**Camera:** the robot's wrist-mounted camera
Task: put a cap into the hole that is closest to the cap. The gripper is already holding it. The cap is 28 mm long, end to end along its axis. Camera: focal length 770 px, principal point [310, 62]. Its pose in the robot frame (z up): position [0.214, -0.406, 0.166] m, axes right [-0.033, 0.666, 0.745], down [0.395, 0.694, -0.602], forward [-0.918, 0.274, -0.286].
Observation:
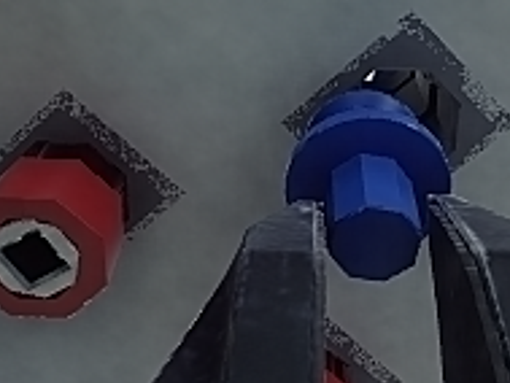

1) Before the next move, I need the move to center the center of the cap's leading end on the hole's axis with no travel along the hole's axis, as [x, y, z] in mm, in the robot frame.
[-0.2, 5.2, 3.6]
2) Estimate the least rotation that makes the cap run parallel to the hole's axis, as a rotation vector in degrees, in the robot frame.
[0, -2, -1]
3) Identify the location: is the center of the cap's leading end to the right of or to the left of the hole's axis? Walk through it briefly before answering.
Leading end at [361, 137], hole at [395, 124]
Gap along the axis ≈ 7.6 mm
Pushed straight in, it lands at [358, 116]
Its miss has a component of 34.5 px to the left
Scale that way ≈ 6.06 px/mm
Offset = 34.5 / 6.06 = 5.7 mm
Final answer: left
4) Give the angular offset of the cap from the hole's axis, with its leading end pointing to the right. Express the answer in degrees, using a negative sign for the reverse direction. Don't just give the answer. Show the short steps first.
Leading end at [361, 137]
20 mm back along its center line: [370, 208]
If it were straight, that would be at [373, 205]
The difference has a component of 3.4 px to the left
At about 7.59 px/mm, that's 3.4 / 7.59 = 0.4 mm
Its rear end leans asin(0.4 / 20) = 1° that way, so its leading end points to the right
Final answer: 1
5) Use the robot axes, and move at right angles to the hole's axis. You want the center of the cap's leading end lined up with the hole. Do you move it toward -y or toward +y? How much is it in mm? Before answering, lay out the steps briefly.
Move to the right ≈ 5.7 mm, along [-0.05, 0.48, 0.87]
Move further from the camera ≈ 2.8 mm, along [0.03, 0.88, -0.48]
y: 5.7 × 0.48 + 2.8 × 0.88 = 5.2 mm
Final answer: +y, 5.2 mm
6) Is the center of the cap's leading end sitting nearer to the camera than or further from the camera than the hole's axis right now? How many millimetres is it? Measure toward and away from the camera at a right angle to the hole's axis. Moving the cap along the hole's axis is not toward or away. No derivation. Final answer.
nearer, 2.8 mm
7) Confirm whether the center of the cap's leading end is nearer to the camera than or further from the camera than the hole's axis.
nearer
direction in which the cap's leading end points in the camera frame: [0.00, -0.38, 0.92]
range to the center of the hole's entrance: 12.9 cm
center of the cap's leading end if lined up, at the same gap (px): [401, 145]
